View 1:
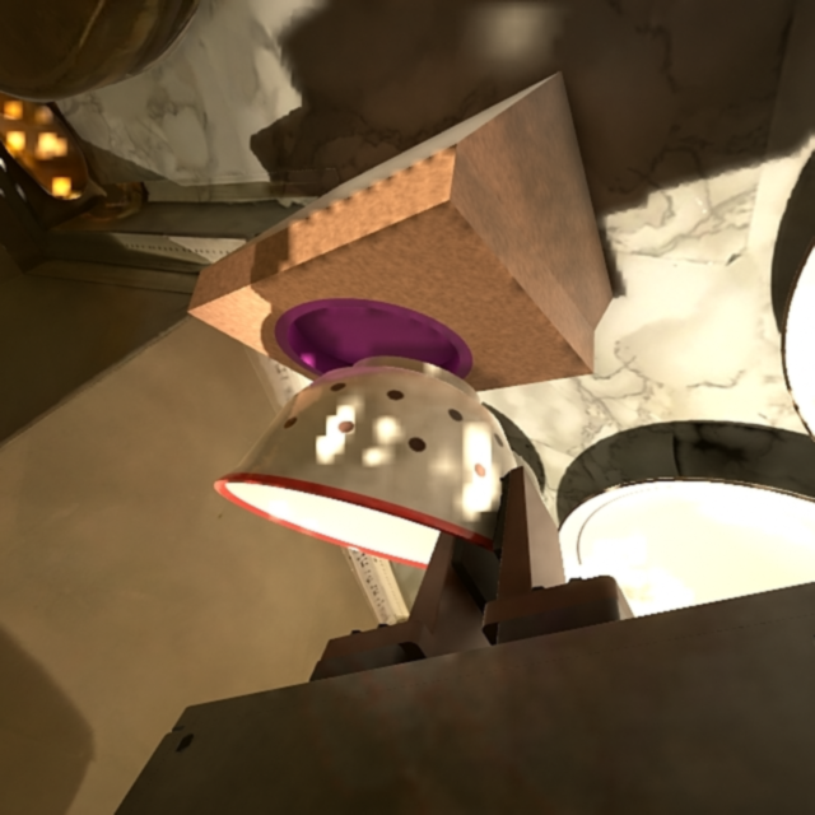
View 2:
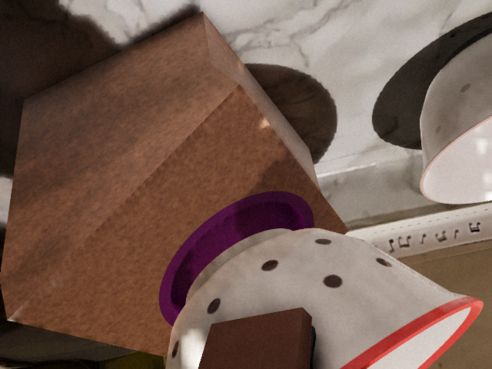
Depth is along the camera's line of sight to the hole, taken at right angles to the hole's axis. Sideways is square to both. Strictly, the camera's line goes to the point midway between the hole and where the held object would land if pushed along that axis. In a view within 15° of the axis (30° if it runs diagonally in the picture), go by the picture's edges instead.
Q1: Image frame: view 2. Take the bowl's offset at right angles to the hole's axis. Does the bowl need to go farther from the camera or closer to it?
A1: Farther from the camera, by 24.1 mm.

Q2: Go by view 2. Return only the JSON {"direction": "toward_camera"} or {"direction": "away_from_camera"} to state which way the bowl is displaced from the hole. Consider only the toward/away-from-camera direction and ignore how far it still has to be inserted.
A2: {"direction": "toward_camera"}

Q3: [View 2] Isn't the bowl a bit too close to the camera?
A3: Yes

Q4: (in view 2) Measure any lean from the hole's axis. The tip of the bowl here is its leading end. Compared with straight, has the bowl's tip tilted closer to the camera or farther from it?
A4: Closer to the camera.

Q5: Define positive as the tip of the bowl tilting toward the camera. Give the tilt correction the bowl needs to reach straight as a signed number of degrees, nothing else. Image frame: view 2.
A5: -6.0

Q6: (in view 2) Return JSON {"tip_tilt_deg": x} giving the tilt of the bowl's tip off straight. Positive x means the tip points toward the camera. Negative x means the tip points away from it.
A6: {"tip_tilt_deg": 6.0}

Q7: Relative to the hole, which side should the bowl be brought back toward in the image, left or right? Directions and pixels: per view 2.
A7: Right

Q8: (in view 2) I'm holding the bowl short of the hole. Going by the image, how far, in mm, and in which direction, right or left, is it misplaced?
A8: 1.6 mm, left

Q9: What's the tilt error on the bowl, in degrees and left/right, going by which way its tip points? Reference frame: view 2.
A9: 4.6° right

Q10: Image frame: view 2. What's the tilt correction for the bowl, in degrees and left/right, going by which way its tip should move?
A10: 4.6° left

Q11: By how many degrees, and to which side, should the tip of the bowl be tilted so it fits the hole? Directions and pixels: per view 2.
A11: 4.6° to the left
